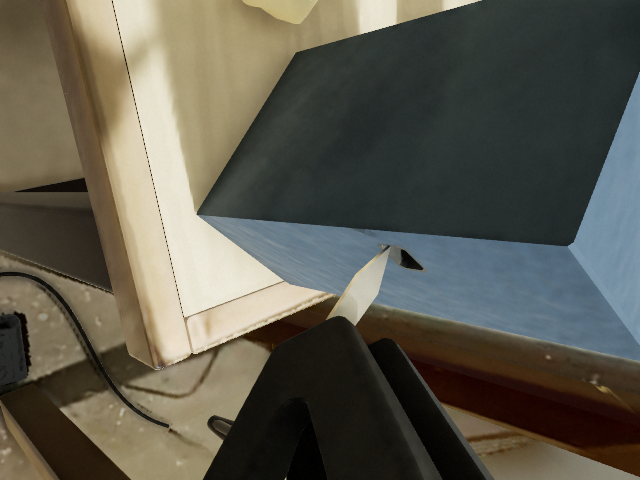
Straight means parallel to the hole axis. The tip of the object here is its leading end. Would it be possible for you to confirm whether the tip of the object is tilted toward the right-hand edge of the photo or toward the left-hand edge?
It is tilted toward the right-hand edge.
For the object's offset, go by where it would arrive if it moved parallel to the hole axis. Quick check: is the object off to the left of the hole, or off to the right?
It's off to the left.
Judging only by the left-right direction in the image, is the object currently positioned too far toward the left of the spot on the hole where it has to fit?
Yes
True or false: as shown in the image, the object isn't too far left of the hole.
False
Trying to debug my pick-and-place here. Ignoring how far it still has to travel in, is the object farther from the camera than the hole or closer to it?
Closer
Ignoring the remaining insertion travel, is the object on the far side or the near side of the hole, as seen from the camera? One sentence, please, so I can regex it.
It is on the near side.
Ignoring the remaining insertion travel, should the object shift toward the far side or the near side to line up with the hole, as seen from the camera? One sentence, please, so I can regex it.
It should shift toward the far side.
